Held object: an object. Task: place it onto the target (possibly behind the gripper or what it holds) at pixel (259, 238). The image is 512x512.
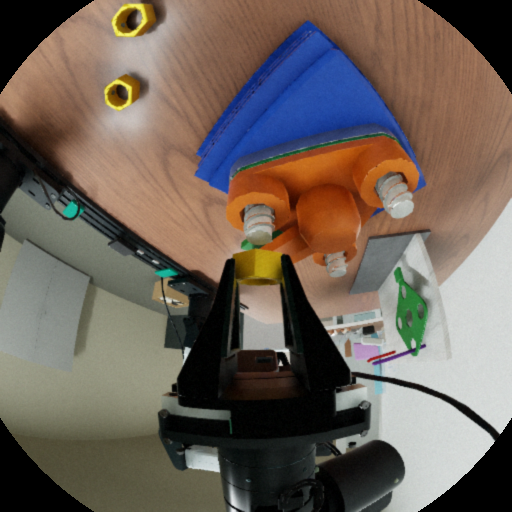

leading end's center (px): (258, 257)
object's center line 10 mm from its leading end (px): (258, 272)
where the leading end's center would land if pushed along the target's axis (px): (258, 245)
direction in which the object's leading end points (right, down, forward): [0.01, -0.95, 0.30]
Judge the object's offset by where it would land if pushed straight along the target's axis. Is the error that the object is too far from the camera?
Yes
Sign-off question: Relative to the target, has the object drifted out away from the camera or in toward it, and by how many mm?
Out away from the camera, 7.9 mm
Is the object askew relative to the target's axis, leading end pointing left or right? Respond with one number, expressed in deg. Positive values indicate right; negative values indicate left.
0
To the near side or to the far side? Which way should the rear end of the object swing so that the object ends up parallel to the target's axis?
near side
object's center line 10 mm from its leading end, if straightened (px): (258, 271)
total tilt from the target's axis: 12°
